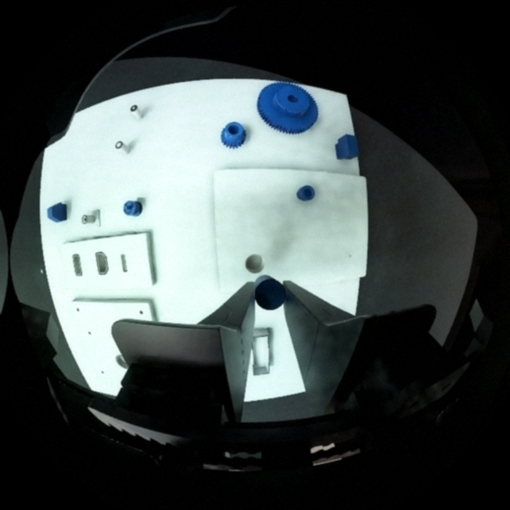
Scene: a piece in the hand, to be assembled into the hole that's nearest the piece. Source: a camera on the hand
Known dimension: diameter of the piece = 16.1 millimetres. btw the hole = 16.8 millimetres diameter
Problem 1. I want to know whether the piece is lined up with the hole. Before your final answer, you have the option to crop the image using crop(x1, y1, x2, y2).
crop(220, 240, 330, 350)
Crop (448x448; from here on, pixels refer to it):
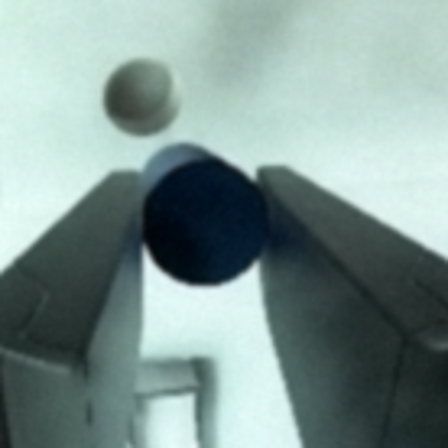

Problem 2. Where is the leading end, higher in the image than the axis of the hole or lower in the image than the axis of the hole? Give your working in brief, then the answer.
Leading end at (182, 186), hole at (143, 97)
Gap along the axis ≈ 25.4 mm
Pushed straight in, it lands at (160, 149)
Its miss has a component of 52.8 px down in the image
Scale that way ≈ 4.58 px/mm
Offset = 52.8 / 4.58 = 11.5 mm
Answer: Lower

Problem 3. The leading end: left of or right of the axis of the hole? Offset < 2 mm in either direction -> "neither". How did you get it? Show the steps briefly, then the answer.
Leading end at (182, 186), hole at (143, 97)
Gap along the axis ≈ 25.4 mm
Pushed straight in, it lands at (160, 149)
Its miss has a component of 16.7 px right
Scale that way ≈ 4.67 px/mm
Offset = 16.7 / 4.67 = 3.6 mm
Answer: Right

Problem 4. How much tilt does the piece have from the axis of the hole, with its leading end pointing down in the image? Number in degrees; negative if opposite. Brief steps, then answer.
Leading end at (182, 186)
30 mm back along its center line: (194, 206)
If it were straight, that would be at (219, 248)
The difference has a component of 41.2 px up in the image
At about 6.26 px/mm, that's 41.2 / 6.26 = 6.6 mm
Its rear end leans asin(6.6 / 30) = 13° that way, so its leading end points down in the image
Answer: 13

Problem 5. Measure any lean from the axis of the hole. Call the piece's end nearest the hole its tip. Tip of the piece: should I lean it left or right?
Left.

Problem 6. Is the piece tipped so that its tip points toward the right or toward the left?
Its tip points toward the right.

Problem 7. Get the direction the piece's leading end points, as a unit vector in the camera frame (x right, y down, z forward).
[-0.01, 0.06, 1.00]

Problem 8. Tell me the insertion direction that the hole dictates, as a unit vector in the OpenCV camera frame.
[-0.14, -0.16, 0.98]

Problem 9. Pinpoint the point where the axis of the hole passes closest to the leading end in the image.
(163, 126)
